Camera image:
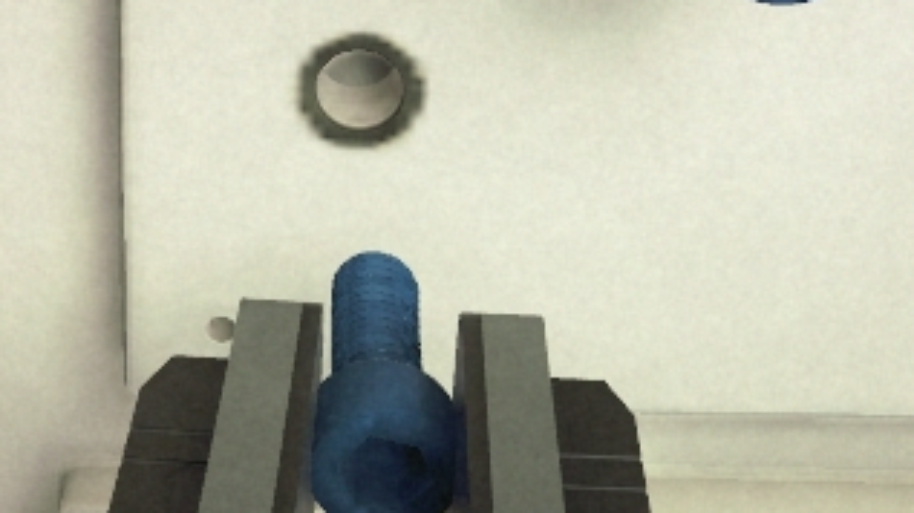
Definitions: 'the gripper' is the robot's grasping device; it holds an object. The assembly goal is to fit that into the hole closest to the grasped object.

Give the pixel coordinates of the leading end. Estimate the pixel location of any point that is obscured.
[375, 288]
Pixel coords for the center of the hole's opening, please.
[359, 92]
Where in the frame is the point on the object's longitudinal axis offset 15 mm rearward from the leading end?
[380, 383]
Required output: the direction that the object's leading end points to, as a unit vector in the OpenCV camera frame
[-0.04, -0.50, 0.86]
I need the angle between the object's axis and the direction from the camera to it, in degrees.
33
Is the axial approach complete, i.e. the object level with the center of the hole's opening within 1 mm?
No
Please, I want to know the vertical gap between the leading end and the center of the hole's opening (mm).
33.1
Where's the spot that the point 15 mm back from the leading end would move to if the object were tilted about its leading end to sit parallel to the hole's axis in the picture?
[381, 382]
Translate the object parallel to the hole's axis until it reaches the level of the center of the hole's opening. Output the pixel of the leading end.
[363, 117]
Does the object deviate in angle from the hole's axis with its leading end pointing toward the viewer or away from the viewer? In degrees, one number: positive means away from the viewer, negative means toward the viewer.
0
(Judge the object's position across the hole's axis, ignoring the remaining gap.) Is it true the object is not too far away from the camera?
No
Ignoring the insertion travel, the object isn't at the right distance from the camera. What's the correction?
Bring it closer to the camera.
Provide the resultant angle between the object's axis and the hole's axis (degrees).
1
